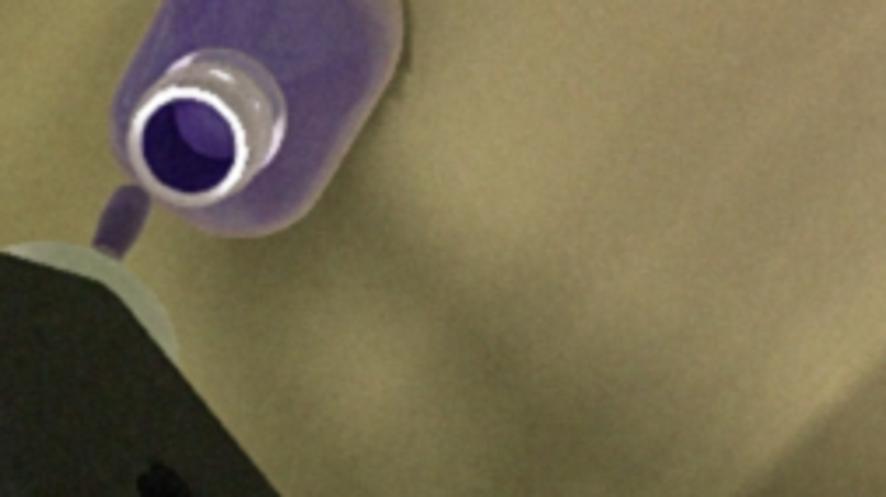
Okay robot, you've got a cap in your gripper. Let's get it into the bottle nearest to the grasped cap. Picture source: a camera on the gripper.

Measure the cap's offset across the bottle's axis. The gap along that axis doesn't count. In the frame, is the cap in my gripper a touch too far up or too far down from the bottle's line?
down
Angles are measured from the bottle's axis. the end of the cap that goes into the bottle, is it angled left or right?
left
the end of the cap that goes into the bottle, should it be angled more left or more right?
right
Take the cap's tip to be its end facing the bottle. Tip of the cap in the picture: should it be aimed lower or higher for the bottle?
lower
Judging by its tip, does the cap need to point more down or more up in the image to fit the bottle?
down
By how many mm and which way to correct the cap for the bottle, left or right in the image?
1.3 mm right
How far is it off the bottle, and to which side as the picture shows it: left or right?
1.3 mm to the left
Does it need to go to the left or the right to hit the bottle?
right
